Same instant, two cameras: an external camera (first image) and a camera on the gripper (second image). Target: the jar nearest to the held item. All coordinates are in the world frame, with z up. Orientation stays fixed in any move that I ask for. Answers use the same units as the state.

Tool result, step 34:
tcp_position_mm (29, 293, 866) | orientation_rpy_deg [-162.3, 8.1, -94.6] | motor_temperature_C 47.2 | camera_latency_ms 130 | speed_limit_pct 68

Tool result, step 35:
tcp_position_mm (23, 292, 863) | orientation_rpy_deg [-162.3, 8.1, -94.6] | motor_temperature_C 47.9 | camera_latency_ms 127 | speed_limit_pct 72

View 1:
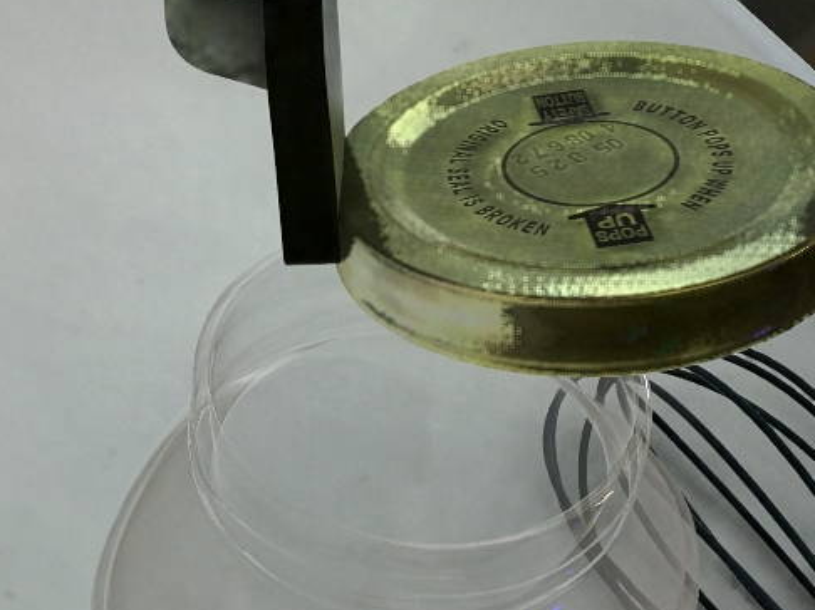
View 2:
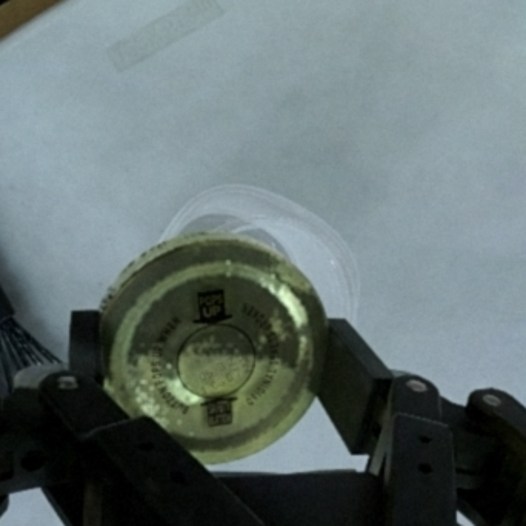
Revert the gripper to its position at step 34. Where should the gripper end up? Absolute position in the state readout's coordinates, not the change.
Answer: (29, 293, 866)
